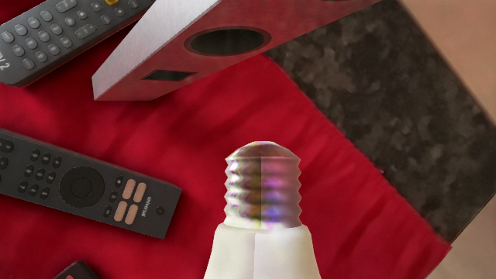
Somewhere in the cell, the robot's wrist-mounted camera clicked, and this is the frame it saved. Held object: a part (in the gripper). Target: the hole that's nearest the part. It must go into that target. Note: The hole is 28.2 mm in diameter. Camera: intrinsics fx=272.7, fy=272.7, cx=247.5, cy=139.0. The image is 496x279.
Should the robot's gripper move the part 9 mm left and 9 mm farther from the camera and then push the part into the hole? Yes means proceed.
No. Swing the part's rear end 6° right and 11° farther from the camera, pivoting on its leading end. Then make that move, and guide it straight in.
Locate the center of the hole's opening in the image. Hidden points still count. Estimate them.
(228, 43)
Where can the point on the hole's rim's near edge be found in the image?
(224, 29)
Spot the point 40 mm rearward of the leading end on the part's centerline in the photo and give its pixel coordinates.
(262, 262)
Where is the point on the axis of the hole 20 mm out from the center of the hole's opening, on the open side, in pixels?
(233, 95)
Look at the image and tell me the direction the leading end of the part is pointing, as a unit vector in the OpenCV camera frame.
[0.01, -0.99, 0.16]
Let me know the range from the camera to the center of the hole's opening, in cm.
11.1 cm
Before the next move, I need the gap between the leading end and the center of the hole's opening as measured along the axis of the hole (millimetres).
39 mm
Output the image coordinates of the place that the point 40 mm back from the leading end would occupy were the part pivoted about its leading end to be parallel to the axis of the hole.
(273, 254)
